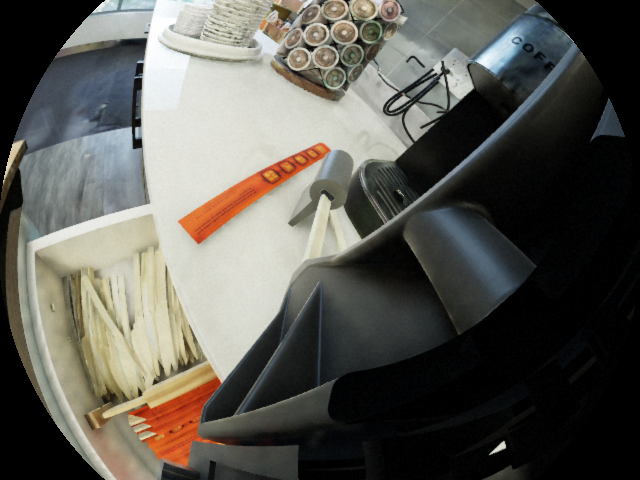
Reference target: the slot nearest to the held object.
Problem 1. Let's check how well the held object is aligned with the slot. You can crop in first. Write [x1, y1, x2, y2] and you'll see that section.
[280, 140, 380, 240]
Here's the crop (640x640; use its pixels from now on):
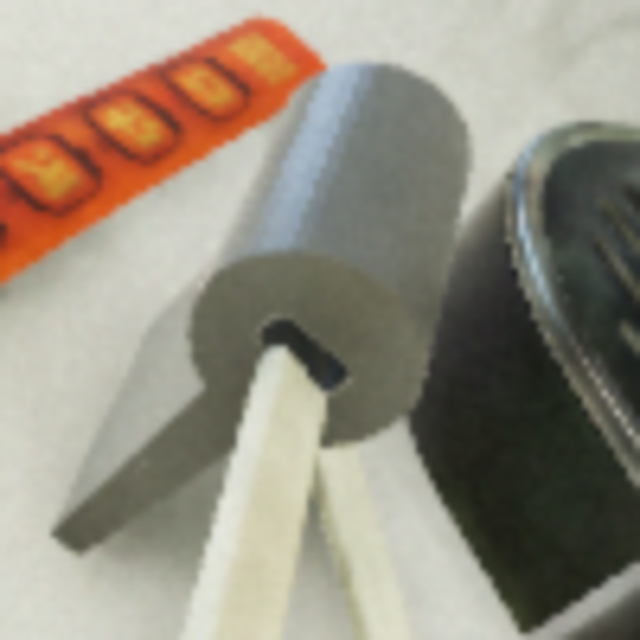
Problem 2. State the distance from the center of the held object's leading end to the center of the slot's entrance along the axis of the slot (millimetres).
4
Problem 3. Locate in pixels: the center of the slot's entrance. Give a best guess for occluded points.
(304, 354)
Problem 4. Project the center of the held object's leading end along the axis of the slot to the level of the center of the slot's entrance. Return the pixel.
(302, 353)
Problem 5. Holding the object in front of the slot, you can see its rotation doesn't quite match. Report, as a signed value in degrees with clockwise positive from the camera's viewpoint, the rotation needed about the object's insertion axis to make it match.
-14 degrees
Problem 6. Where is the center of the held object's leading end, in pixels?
(295, 373)
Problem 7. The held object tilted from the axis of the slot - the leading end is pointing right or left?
left
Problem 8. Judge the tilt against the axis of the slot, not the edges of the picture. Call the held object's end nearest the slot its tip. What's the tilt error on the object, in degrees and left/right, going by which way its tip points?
3° left
